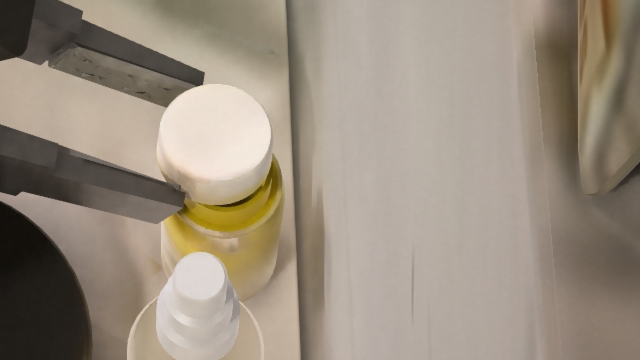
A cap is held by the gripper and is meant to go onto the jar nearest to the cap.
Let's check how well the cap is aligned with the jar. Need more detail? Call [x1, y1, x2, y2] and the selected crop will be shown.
[70, 40, 290, 260]
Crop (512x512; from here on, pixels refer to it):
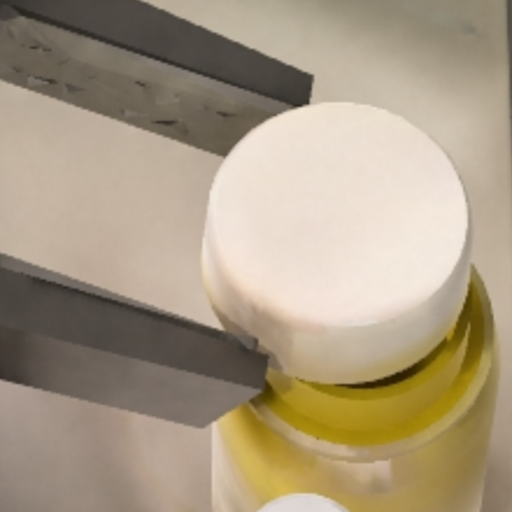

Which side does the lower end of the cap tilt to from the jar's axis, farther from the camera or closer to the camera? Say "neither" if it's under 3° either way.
Closer

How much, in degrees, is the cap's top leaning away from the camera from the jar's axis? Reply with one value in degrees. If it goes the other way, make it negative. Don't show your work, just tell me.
6

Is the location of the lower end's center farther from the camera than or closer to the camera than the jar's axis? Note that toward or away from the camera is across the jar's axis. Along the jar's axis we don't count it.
Farther

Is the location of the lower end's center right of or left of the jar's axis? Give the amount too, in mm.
3.4 mm left

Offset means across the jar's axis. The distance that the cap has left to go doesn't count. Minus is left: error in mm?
-3.4 mm
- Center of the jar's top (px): [362, 297]
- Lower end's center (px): [335, 269]
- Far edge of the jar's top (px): [370, 195]
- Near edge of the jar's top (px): [354, 400]
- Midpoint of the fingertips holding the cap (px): [250, 249]
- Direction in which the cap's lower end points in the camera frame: [-0.09, 0.45, 0.89]
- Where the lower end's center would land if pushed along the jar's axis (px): [334, 285]
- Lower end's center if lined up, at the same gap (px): [363, 280]
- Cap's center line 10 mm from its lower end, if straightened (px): [337, 237]
